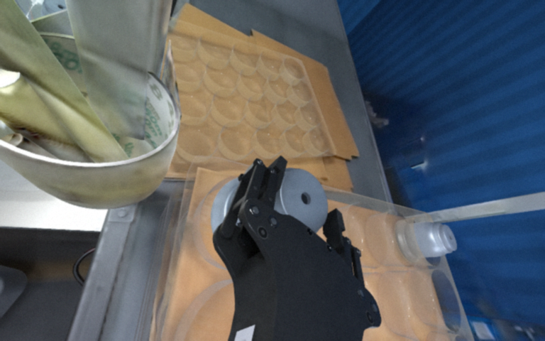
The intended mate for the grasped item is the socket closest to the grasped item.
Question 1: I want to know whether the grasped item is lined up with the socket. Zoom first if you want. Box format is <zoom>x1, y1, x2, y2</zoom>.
<zoom>170, 90, 370, 290</zoom>
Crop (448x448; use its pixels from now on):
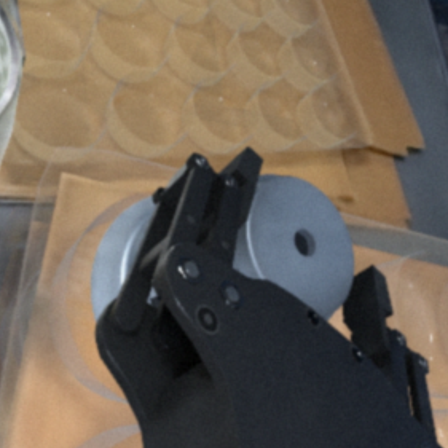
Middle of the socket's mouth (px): (176, 290)
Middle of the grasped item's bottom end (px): (185, 286)
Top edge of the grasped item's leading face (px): (156, 196)
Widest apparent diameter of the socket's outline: 223 px
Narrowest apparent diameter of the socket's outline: 195 px
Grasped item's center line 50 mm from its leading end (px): (248, 263)
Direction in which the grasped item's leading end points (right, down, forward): [-0.56, 0.36, 0.75]
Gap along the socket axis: 2 mm
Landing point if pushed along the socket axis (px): (184, 287)
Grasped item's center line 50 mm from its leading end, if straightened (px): (246, 263)
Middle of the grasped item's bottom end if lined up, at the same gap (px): (178, 289)
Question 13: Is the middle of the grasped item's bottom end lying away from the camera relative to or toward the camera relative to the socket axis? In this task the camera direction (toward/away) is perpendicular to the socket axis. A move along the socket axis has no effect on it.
Away
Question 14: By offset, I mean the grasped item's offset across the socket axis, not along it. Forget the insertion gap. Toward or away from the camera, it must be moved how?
Toward the camera
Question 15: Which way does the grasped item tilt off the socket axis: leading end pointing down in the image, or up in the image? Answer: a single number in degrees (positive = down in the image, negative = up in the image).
0
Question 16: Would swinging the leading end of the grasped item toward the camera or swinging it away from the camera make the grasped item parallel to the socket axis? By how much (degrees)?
Away, 1°
